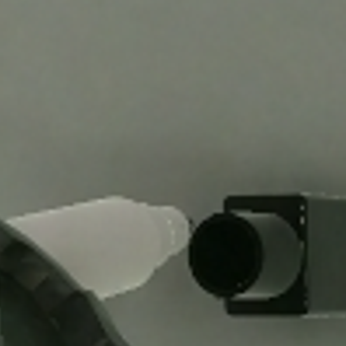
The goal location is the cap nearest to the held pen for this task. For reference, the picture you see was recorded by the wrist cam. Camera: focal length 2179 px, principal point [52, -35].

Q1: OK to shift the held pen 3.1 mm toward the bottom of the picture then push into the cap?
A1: No. Swing the held pen's rear end 6.5 deg toward the top of the picture and 5.3 deg to the far side, pivoting on its leading end. Then make that move, and guide it straight in.
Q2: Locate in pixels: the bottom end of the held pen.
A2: [187, 225]
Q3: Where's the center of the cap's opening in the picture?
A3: [224, 255]
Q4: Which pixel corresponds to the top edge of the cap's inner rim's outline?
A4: [225, 220]
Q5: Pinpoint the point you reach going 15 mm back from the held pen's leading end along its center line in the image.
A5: [131, 240]
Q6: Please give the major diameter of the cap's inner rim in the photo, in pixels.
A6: 69
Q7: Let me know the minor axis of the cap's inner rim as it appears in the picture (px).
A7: 61
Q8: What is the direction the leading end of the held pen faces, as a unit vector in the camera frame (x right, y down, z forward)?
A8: [0.43, 0.01, 0.90]
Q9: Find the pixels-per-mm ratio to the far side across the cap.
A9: 8.3
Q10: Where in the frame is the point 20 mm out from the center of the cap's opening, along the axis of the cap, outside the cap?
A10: [136, 254]
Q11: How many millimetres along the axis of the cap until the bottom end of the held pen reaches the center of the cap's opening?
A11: 8.8 mm
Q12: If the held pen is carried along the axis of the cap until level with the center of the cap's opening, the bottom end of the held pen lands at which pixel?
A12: [223, 226]
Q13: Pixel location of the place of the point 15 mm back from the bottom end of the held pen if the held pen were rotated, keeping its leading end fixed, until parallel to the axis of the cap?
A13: [118, 222]
